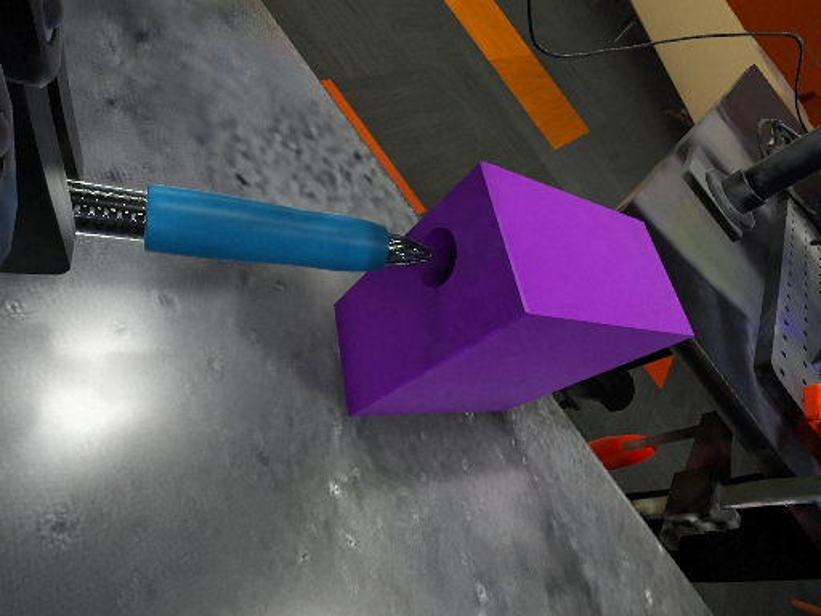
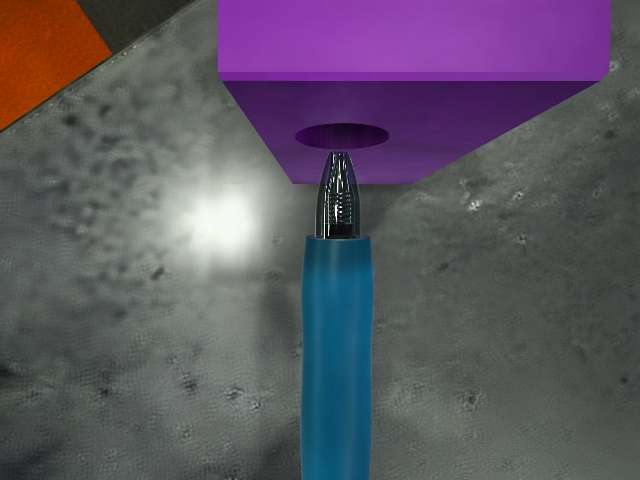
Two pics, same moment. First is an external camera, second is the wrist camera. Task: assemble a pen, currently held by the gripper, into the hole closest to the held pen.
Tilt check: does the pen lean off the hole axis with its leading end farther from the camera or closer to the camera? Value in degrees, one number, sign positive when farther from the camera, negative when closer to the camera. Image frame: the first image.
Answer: -4
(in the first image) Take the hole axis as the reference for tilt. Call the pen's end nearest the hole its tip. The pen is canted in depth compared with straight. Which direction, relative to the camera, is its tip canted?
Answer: Toward the camera
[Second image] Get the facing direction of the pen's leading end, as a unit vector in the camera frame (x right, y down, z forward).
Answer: [0.00, -0.99, -0.11]
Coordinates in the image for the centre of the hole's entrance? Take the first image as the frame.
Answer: [436, 257]
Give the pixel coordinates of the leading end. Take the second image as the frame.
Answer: [338, 152]
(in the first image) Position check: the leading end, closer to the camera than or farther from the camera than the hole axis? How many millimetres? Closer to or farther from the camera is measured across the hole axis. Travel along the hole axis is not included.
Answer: farther, 0.3 mm
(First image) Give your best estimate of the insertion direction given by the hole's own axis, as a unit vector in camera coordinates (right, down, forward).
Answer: [0.81, 0.10, 0.58]
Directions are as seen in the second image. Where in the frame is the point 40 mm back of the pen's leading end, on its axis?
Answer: [337, 411]
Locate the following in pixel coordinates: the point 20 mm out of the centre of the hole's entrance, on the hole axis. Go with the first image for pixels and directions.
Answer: [357, 241]
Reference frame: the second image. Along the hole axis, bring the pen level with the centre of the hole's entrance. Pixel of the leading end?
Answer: [338, 138]
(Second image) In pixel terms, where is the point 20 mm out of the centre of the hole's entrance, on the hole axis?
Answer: [340, 276]
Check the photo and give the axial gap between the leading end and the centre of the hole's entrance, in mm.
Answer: 2.1 mm
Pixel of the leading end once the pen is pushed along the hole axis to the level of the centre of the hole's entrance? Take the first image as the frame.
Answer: [435, 256]
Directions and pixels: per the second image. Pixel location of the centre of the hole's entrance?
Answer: [341, 138]
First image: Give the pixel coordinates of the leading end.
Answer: [428, 254]
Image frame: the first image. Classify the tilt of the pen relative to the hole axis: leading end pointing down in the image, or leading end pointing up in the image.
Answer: up
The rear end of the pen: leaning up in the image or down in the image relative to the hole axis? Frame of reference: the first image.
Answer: down
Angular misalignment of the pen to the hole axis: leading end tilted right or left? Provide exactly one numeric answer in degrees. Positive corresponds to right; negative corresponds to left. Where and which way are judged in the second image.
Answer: 0
